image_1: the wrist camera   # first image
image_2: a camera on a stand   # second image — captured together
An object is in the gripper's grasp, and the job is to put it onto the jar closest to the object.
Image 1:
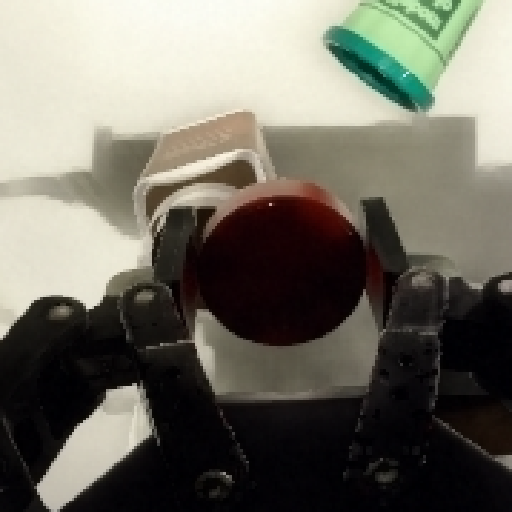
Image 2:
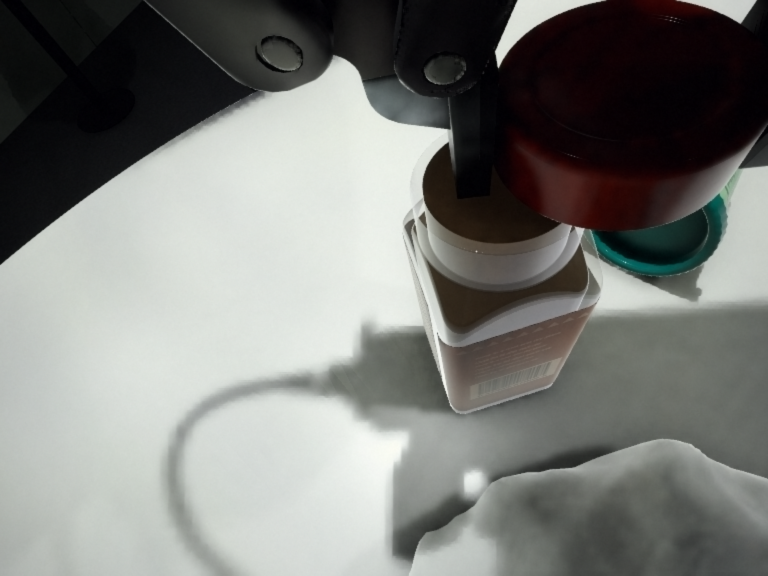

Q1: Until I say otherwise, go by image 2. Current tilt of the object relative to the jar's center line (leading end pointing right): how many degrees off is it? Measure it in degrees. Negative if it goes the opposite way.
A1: 1

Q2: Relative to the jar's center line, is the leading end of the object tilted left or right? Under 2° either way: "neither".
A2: neither

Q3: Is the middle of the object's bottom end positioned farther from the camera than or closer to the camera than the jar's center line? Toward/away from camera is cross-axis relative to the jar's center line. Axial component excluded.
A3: Farther

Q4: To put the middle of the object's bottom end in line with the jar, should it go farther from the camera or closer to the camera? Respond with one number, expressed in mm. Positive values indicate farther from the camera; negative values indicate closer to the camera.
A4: -9.1

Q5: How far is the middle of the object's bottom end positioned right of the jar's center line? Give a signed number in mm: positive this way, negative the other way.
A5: 18.6

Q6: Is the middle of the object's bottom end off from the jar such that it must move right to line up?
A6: No

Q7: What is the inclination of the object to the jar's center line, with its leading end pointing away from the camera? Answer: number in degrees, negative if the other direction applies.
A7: 1

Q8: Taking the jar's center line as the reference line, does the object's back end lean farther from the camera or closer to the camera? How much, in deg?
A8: Closer, 1°
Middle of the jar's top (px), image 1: (208, 260)
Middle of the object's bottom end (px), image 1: (281, 253)
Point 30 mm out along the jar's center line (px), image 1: (201, 307)
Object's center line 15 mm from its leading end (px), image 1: (283, 276)
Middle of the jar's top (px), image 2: (500, 178)
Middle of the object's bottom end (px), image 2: (605, 139)
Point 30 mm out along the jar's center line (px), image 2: (510, 42)
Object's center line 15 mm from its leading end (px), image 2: (627, 73)
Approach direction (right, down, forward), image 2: [0.17, 0.48, 0.86]
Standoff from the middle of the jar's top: 4.3 mm
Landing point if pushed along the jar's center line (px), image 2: (600, 156)
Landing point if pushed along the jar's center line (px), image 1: (280, 248)
